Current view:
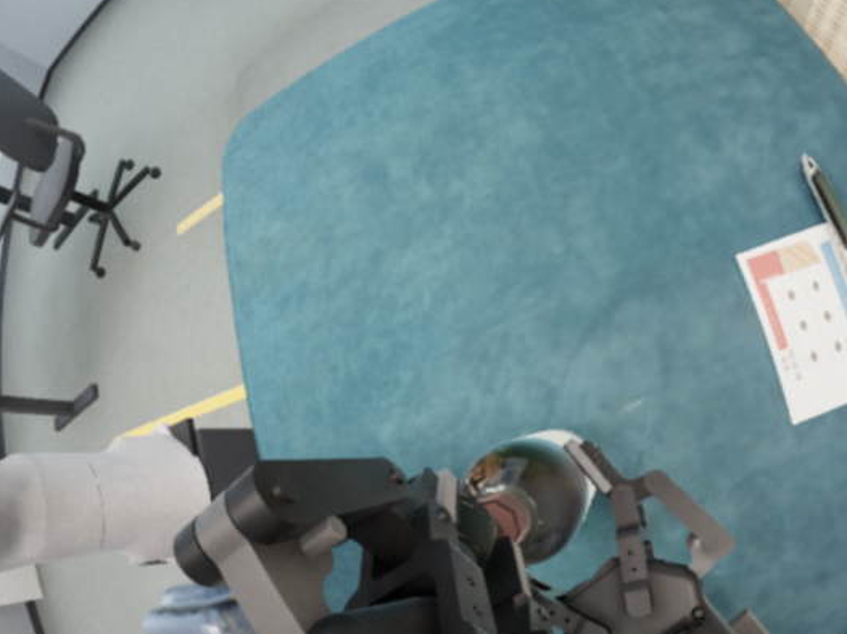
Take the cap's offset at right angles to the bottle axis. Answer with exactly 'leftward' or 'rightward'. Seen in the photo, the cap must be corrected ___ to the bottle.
rightward
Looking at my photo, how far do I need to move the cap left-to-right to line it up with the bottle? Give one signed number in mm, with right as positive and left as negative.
+8 mm
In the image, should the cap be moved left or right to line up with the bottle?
Right
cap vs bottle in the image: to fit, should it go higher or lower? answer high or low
low
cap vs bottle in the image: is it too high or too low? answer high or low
high
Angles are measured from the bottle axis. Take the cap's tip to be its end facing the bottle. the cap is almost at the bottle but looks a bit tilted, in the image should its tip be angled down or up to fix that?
its tip should be angled down.
